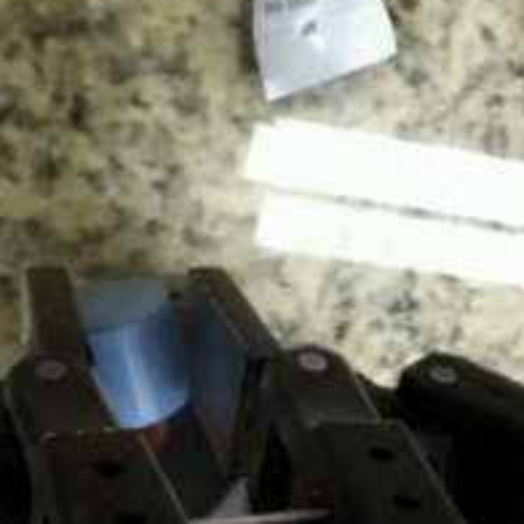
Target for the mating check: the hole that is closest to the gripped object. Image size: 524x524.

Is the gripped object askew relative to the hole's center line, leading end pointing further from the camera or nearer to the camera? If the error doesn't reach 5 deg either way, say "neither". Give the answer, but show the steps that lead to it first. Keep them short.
If it were straight, the gripped object would be seen about 57° from end-on
It's seen about 60° from end-on
Its back end leans 60 - 57 = 3° further from the camera, so its leading end points nearer to the camera
Answer: neither

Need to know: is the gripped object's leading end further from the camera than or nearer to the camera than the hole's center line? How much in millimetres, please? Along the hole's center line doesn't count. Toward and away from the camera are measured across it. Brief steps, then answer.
Leading end at (137, 397), hole at (108, 437)
Gap along the axis ≈ 9.0 mm
Pushed straight in, it lands at (146, 436)
Its miss has a component of 8.6 px nearer to the camera
Scale that way ≈ 3.02 px/mm
Offset = 8.6 / 3.02 = 2.8 mm
Answer: 2.8 mm nearer

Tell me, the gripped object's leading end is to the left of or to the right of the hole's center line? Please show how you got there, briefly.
Leading end at (137, 397), hole at (108, 437)
Gap along the axis ≈ 9.0 mm
Pushed straight in, it lands at (146, 436)
Its miss has a component of 37.4 px to the right
Scale that way ≈ 5.31 px/mm
Offset = 37.4 / 5.31 = 7.0 mm
Answer: right

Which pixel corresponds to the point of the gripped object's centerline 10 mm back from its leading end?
(124, 351)

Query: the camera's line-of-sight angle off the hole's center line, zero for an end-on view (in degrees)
55

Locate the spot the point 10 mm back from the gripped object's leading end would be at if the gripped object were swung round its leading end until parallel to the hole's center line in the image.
(125, 352)

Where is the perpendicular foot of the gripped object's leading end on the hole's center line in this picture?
(98, 399)
